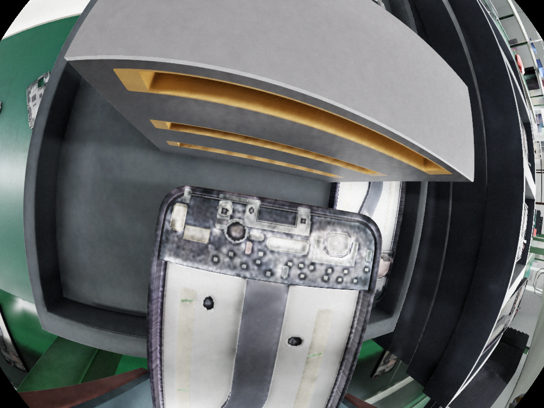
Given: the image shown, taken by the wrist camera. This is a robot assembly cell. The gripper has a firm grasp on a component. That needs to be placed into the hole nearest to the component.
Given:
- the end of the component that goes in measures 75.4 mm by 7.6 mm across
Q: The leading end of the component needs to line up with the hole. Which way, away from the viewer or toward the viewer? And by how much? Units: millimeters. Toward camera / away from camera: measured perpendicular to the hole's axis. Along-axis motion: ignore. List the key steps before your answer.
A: Leading end at (276, 200), hole at (286, 148)
Gap along the axis ≈ 17.2 mm
Pushed straight in, it lands at (285, 149)
Its miss has a component of 0.4 px away from the viewer
Scale that way ≈ 0.7 px/mm
Offset = 0.4 / 0.7 = 0.6 mm
Answer: Toward, 0.6 mm
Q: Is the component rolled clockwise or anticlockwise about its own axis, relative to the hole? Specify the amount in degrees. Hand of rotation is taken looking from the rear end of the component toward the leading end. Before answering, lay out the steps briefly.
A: Across its leading end, its midline runs from (180, 185) to (369, 216)
Matched to the hole, that would run from (174, 179) to (355, 218)
So it's rolled about 16° anticlockwise
Answer: Anticlockwise, 16°
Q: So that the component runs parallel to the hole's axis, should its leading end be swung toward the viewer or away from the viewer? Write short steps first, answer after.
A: If it were straight, the component would be seen about 90° from end-on
It's seen about 80° from end-on
Its rear end leans 90 - 80 = 10° toward the viewer, so its leading end points away from the viewer
Answer: Toward
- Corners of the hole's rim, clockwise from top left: (164, 121), (380, 172), (365, 173), (169, 129)
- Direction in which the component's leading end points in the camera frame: [0.16, -0.98, 0.15]
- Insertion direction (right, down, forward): [0.16, -0.99, -0.02]
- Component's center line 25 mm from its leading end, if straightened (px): (264, 274)
